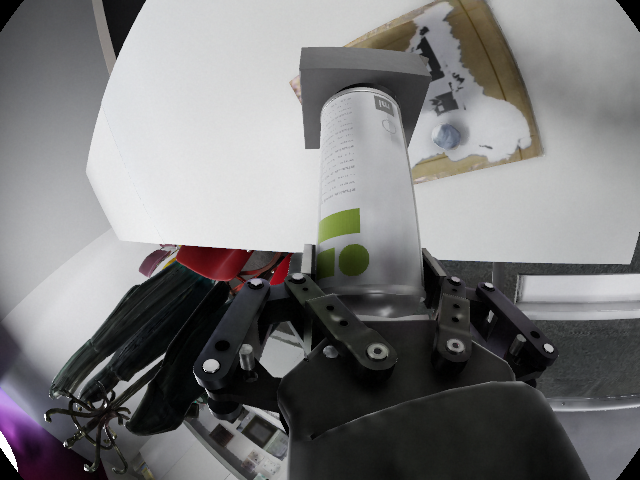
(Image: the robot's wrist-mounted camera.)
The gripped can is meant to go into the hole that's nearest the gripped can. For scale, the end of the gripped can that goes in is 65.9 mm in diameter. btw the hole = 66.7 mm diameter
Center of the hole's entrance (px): (363, 114)
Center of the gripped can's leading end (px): (360, 118)
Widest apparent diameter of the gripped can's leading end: 80 px
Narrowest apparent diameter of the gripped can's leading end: 57 px
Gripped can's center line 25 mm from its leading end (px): (362, 140)
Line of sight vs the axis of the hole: 39°
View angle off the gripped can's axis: 43°
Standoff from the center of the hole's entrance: 15.7 mm
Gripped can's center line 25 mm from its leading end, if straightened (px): (364, 139)
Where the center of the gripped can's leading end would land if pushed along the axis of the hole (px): (358, 107)
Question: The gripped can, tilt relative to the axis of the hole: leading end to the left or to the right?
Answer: Right
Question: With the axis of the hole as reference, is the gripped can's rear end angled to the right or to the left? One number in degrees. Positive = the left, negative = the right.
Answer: 3
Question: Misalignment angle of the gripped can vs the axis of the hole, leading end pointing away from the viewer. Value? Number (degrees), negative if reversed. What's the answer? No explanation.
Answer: -3
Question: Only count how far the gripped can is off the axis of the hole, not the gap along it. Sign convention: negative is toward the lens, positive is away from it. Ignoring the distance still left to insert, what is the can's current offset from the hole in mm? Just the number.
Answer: -8.2
